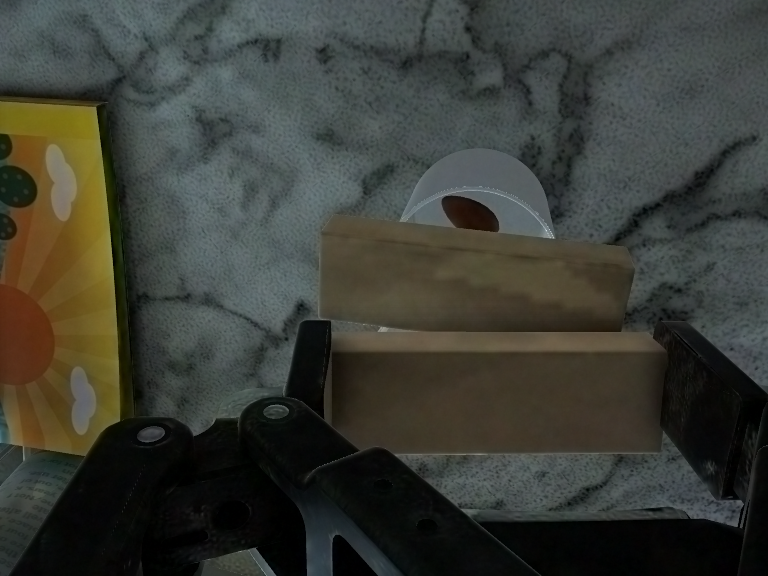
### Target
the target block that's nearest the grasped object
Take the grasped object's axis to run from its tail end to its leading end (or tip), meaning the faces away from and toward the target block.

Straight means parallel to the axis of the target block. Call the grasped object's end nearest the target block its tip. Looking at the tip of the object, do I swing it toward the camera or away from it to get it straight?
Toward
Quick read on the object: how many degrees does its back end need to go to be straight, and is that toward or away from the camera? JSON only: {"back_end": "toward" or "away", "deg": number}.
{"back_end": "away", "deg": 10}
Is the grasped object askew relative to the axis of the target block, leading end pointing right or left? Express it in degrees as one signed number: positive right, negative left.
-11
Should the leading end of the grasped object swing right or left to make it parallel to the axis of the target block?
Right
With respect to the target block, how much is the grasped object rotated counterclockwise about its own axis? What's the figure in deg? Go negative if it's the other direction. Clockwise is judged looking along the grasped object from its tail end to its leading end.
4
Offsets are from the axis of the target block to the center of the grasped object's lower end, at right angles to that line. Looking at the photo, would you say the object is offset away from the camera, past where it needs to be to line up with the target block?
Yes
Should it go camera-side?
Yes.
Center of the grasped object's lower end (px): (485,380)
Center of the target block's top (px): (468,295)
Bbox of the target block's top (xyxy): [315, 229, 638, 360]
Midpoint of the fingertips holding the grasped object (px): (484,343)
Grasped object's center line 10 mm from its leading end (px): (493,397)
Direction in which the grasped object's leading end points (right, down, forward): [-0.04, -0.25, 0.97]
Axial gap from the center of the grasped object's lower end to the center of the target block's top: 13.2 mm
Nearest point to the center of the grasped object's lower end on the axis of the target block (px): (465,319)
